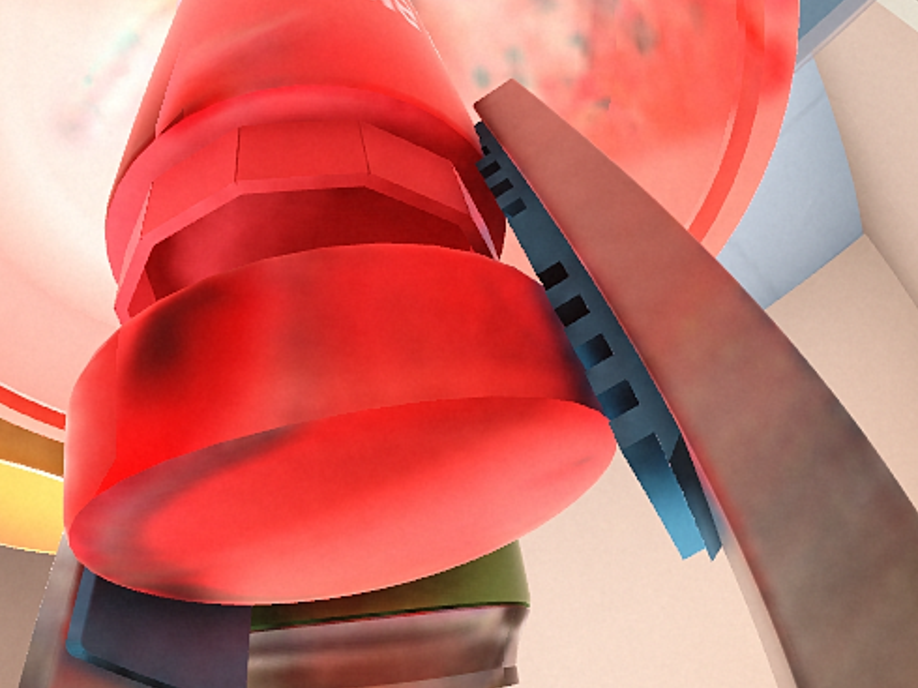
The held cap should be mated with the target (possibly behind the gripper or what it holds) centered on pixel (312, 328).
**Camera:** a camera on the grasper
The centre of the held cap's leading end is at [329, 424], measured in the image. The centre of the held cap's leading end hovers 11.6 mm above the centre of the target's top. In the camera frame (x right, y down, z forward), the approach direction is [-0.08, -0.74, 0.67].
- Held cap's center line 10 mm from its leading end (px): [350, 524]
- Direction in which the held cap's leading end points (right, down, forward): [-0.18, -0.72, 0.67]
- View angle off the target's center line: 53.0°
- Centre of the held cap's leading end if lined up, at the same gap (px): [319, 426]
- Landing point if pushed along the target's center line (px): [321, 326]
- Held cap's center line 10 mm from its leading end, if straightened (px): [338, 526]
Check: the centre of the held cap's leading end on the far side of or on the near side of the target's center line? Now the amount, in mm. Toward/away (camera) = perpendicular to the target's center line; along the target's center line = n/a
0 mm
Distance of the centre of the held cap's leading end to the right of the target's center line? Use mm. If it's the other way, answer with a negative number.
1
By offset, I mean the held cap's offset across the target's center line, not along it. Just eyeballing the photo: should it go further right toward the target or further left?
It should go further left.
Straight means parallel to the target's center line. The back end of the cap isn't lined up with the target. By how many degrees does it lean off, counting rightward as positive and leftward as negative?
+5.6°
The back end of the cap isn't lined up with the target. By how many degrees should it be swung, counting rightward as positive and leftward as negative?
-5.6°
